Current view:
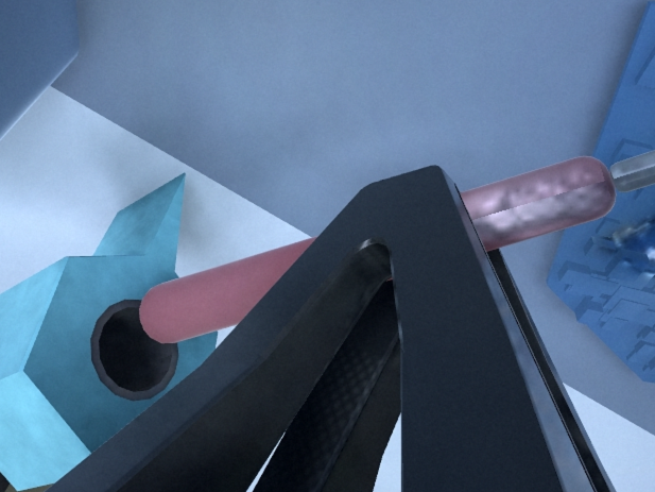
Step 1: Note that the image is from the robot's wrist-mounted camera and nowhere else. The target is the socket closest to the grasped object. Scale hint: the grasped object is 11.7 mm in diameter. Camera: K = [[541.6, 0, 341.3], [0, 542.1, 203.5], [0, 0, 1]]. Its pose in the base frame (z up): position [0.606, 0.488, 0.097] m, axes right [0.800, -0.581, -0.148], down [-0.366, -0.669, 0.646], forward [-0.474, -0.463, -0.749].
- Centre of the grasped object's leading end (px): [158, 316]
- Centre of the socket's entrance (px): [137, 348]
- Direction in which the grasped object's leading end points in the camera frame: [-0.82, 0.30, 0.48]
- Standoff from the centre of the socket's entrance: 1.4 mm
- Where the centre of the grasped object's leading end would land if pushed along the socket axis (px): [153, 317]
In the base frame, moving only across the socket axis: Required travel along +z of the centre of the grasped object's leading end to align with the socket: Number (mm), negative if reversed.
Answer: 7.2
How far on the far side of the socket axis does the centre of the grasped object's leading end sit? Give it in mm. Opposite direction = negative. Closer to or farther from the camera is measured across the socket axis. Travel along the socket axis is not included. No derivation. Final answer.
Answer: 5.8
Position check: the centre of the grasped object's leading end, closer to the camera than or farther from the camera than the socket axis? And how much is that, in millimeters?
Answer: 5.8 mm farther
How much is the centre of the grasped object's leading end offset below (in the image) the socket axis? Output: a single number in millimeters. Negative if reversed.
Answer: -4.3
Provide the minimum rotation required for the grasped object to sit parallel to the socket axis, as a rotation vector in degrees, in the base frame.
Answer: [0, 2, 3]
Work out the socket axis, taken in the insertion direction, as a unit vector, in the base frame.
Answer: [-1.00, 0.00, 0.00]
